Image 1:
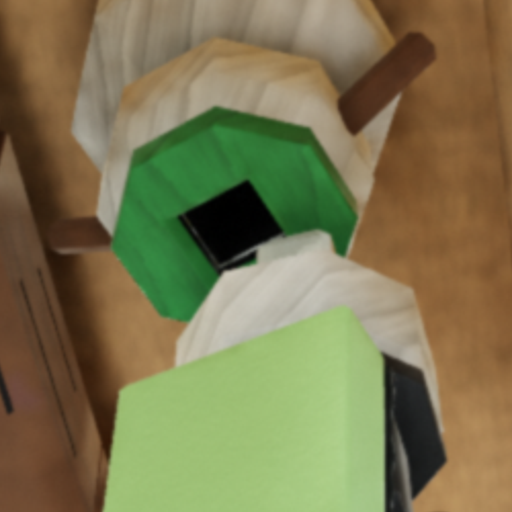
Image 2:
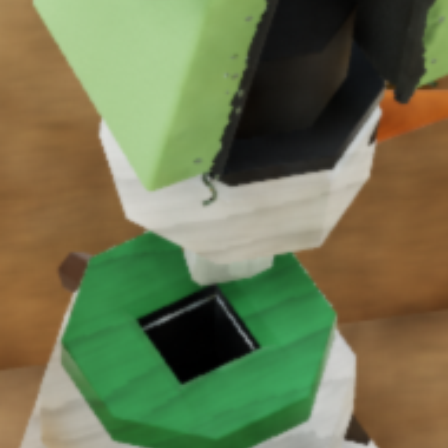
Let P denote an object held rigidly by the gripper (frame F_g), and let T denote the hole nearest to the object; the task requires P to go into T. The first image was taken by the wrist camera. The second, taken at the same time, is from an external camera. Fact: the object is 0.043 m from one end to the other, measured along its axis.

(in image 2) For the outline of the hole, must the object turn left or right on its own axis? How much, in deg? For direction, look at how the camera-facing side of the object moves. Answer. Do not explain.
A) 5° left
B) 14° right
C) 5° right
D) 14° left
B
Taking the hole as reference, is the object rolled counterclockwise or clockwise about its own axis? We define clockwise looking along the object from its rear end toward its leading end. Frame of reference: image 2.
Clockwise
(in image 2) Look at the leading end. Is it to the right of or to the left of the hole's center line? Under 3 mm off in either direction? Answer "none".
none
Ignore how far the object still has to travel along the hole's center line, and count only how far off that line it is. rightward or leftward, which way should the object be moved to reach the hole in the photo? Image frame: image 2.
leftward
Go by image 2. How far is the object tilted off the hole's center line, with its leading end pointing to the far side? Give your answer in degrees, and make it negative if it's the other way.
0
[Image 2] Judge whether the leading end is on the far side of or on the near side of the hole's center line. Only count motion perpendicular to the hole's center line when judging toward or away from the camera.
Far side
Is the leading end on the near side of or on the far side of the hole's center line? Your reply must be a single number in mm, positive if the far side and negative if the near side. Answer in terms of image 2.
7
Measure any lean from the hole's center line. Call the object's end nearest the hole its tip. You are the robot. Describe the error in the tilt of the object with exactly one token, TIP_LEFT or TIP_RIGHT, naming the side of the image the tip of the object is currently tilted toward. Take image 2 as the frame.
TIP_LEFT
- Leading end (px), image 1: (301, 253)
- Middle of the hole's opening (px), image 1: (233, 235)
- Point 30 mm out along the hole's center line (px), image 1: (231, 400)
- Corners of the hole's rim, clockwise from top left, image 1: (167, 220), (250, 177), (298, 249), (217, 290)
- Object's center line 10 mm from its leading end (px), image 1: (304, 310)
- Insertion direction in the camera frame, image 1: [0.04, -0.55, 0.83]
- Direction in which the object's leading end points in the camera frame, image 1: [0.04, -0.62, 0.79]
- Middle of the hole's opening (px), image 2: (198, 325)
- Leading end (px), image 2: (218, 260)
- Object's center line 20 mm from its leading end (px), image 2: (237, 137)
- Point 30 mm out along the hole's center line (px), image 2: (200, 138)
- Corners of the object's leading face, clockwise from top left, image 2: (176, 238), (242, 227), (261, 281), (195, 293)
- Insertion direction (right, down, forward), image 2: [0.00, 0.56, 0.83]
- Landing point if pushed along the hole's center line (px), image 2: (218, 264)
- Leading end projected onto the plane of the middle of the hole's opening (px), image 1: (301, 250)
